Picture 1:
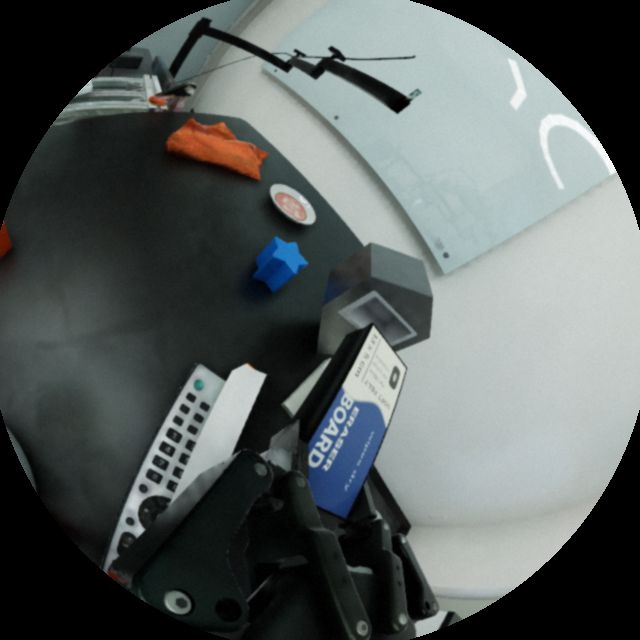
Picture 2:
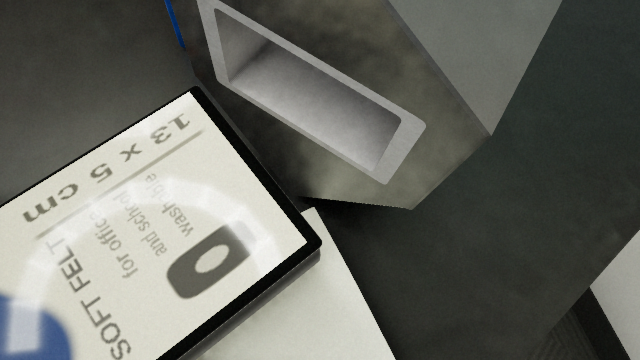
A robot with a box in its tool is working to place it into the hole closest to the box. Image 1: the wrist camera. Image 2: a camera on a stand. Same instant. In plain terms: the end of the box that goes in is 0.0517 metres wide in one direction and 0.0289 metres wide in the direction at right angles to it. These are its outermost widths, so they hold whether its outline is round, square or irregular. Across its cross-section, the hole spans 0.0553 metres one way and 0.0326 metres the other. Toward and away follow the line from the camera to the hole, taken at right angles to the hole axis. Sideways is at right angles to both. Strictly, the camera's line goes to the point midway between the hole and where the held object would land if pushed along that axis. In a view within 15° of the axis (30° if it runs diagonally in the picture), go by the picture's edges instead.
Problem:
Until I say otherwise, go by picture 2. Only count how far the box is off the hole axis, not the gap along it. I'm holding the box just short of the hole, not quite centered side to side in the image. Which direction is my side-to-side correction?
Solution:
Leftward.

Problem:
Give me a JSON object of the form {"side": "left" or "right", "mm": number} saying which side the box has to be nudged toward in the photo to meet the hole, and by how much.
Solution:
{"side": "left", "mm": 5.3}

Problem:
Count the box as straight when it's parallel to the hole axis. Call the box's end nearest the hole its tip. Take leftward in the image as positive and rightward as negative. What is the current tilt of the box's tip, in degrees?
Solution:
-17°

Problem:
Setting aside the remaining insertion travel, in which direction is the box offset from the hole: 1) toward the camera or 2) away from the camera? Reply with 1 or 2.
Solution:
2

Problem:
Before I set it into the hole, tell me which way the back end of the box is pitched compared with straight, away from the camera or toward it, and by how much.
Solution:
Away from the camera by 11°
